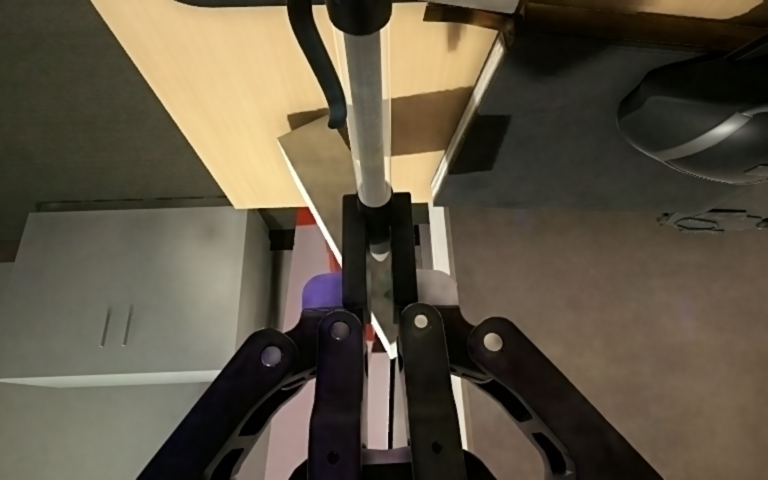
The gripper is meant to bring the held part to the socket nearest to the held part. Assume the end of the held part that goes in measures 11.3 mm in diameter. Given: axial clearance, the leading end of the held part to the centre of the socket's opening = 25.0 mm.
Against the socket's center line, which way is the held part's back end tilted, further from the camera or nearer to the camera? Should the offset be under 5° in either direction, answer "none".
none
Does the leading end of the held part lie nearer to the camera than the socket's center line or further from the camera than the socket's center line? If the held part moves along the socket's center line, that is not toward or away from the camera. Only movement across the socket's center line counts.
Further
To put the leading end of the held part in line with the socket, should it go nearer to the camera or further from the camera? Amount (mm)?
Nearer, 4.5 mm
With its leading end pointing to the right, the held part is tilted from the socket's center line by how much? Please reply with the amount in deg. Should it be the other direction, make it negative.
-0.3
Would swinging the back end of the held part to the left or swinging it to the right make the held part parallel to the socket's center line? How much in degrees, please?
Left, 0.3°
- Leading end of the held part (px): [380, 257]
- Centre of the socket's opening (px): [396, 284]
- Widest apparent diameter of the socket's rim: 36 px
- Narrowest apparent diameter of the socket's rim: 34 px
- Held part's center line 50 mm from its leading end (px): [375, 200]
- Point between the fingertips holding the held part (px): [376, 208]
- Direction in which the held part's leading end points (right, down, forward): [0.02, 0.38, 0.93]
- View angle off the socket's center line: 16.4°
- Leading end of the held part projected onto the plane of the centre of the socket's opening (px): [382, 275]
